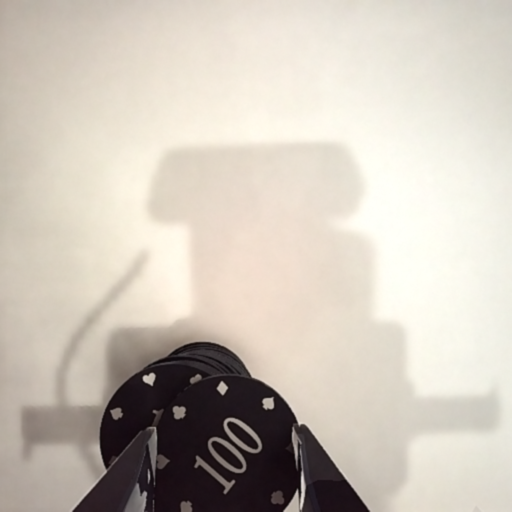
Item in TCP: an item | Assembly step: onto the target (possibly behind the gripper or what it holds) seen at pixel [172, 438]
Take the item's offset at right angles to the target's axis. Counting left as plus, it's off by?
-14.9 mm
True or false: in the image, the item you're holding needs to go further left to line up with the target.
True
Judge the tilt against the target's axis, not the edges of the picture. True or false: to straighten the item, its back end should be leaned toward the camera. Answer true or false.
false
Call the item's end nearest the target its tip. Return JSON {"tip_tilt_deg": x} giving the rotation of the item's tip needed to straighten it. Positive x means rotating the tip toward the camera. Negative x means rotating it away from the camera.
{"tip_tilt_deg": 5}
